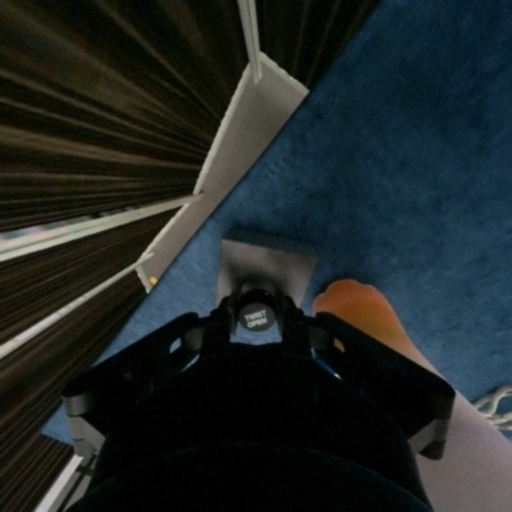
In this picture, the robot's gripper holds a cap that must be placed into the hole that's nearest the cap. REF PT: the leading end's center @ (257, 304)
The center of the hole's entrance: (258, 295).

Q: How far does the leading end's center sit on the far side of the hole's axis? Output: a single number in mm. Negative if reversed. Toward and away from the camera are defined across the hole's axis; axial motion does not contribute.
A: +0.1
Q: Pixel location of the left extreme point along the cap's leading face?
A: (238, 302)
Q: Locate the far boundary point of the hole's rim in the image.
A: (256, 309)
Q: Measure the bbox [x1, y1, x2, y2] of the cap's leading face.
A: [239, 288, 275, 318]
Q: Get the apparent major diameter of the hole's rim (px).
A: 37
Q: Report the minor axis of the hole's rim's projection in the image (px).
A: 29
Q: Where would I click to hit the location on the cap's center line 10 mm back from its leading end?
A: (257, 312)
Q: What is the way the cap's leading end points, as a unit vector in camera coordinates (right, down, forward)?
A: [0.01, -0.38, 0.92]
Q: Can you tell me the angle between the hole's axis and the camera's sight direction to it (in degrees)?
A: 39
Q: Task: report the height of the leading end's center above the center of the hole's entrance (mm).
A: 12.6
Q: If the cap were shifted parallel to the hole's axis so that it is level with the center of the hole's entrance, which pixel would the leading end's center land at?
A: (258, 295)
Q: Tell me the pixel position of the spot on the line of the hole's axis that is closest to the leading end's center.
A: (257, 304)
